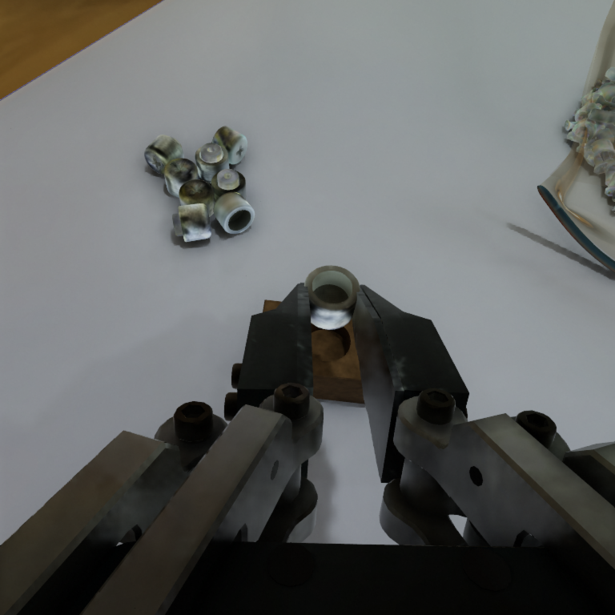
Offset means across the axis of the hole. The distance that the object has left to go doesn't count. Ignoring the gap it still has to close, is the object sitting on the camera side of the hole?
Yes
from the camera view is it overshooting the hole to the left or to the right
to the left
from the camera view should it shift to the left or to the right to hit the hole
to the right
